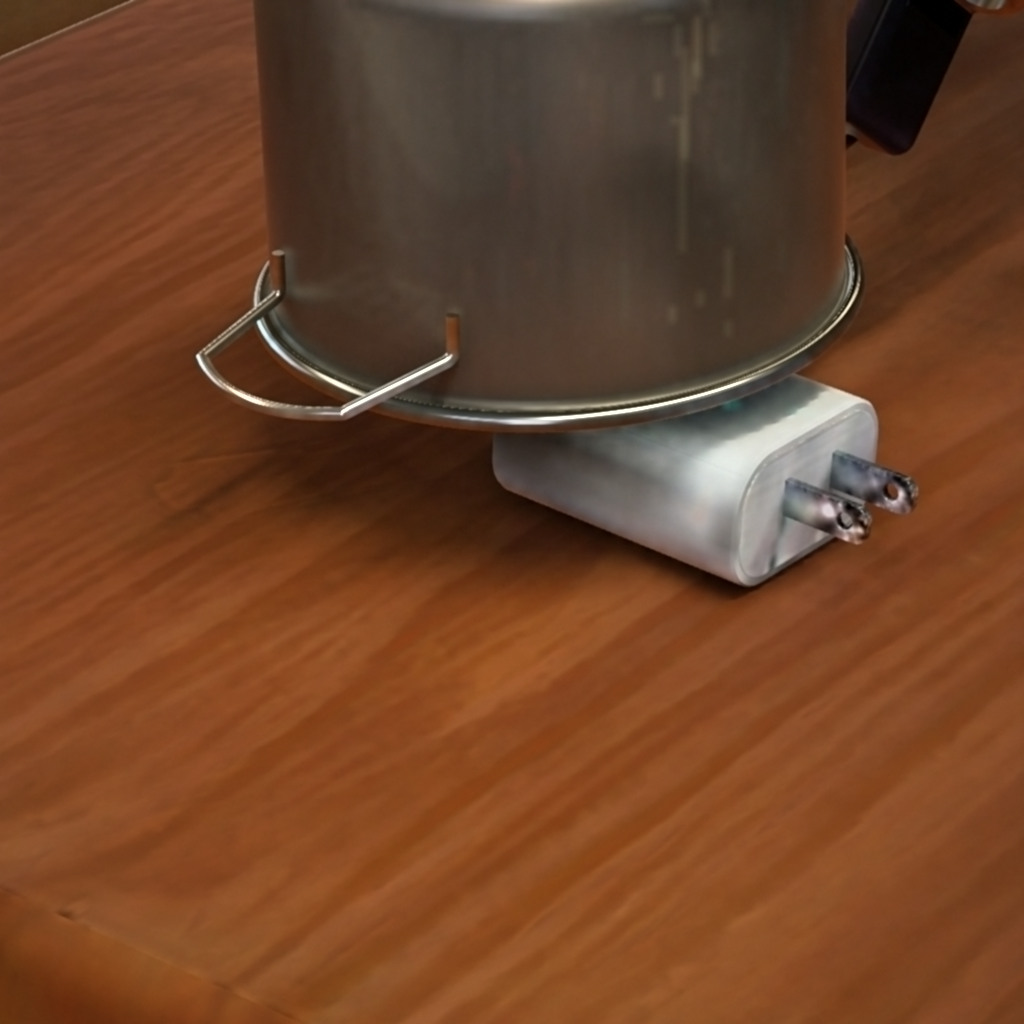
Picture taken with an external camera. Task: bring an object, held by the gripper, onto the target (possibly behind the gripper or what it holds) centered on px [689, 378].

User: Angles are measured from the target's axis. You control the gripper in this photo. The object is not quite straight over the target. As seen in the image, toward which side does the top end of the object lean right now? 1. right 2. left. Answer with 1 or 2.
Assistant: 2
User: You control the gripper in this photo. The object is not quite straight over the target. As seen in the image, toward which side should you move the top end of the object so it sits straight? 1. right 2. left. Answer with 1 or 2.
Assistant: 1
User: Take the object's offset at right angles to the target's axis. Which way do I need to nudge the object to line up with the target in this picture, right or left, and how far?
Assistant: Right, 21.4 mm
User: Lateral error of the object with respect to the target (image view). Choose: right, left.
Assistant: Left
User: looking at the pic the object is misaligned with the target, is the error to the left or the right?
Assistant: to the left
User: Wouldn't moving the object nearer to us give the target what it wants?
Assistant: Yes
